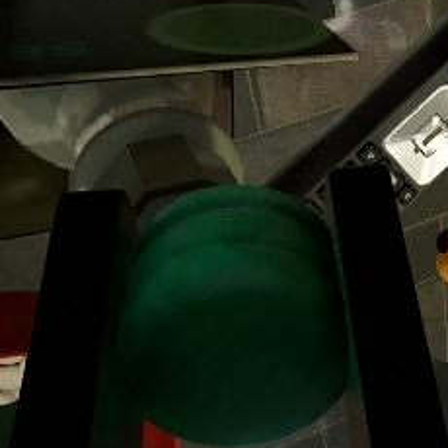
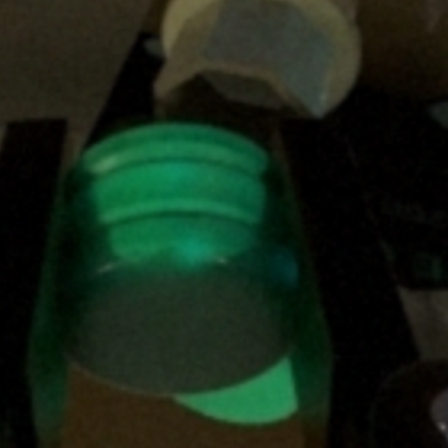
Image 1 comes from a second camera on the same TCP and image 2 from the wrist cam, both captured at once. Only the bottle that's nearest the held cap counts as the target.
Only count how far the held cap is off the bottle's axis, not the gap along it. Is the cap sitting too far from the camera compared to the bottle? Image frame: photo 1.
No
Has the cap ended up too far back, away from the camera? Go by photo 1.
No
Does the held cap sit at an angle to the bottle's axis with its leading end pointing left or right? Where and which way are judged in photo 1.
right
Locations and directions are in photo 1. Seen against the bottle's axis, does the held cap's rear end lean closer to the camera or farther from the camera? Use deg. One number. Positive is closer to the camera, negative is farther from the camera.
6
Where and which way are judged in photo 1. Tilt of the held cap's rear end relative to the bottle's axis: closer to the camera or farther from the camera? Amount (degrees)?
closer, 6 deg
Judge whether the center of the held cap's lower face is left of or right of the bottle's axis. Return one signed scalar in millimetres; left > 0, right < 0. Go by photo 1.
-4.6
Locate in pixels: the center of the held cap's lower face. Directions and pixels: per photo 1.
(236, 271)
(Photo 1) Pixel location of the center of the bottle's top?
(185, 245)
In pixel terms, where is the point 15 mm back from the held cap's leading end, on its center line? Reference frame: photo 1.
(239, 358)
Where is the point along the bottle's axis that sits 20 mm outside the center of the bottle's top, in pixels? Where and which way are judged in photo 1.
(227, 344)
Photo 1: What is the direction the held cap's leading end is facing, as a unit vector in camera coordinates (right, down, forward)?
[-0.10, -0.50, 0.86]
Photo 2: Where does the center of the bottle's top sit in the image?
(232, 126)
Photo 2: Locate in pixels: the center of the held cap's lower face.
(174, 200)
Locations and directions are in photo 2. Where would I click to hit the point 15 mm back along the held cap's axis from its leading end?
(175, 318)
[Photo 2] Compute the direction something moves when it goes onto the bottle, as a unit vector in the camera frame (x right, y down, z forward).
[0.28, -0.59, 0.75]
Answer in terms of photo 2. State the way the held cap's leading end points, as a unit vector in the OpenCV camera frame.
[0.01, -0.64, 0.77]
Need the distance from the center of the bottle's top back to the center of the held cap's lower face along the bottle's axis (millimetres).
10.9 mm
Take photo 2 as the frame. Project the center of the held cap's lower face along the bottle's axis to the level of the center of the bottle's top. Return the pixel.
(198, 134)
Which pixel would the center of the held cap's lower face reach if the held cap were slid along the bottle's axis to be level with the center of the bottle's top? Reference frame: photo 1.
(213, 224)
